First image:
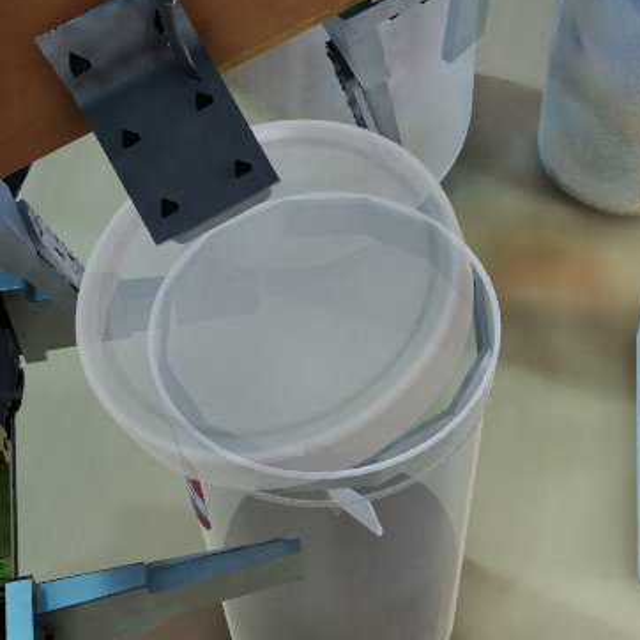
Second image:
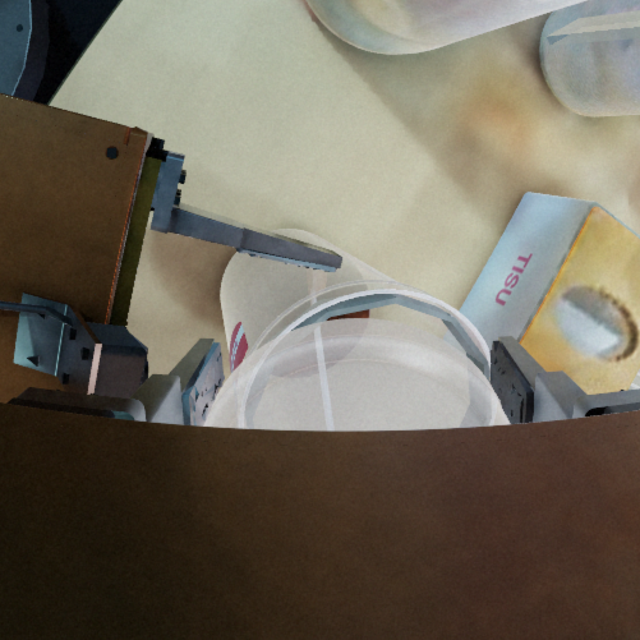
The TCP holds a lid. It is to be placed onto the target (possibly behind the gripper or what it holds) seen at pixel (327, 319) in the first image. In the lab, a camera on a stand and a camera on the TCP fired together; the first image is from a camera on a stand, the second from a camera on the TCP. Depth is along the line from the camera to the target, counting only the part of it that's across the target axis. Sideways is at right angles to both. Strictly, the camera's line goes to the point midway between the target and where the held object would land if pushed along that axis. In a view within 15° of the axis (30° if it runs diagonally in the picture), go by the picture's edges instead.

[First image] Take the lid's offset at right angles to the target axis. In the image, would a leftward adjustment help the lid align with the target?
No
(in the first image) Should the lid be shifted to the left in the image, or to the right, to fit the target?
It should be shifted to the right.
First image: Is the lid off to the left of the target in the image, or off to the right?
It's off to the left.
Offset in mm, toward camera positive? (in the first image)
8.2 mm
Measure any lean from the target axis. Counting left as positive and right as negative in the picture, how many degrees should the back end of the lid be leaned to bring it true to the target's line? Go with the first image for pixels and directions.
-13.4°
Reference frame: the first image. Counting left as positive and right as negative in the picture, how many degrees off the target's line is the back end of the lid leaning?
13.4°
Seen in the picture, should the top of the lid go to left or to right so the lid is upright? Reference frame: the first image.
right
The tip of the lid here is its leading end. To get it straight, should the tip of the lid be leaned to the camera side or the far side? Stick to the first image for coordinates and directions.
Lean it 5.4° to the camera side.
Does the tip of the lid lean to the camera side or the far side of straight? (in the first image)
It leans to the far side, by 5.4°.
